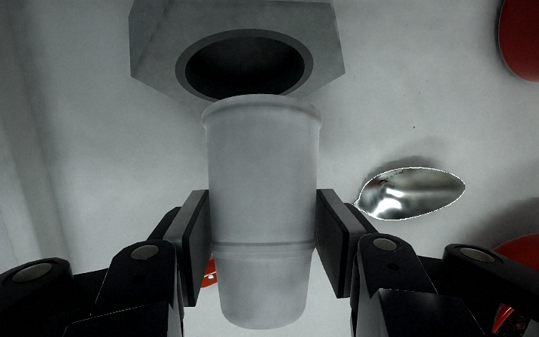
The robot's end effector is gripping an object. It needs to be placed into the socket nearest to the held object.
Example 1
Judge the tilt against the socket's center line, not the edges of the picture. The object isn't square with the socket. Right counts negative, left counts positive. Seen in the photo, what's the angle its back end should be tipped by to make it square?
-6°

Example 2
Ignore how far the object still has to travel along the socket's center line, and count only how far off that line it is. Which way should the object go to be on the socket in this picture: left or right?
left

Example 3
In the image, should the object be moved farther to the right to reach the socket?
No
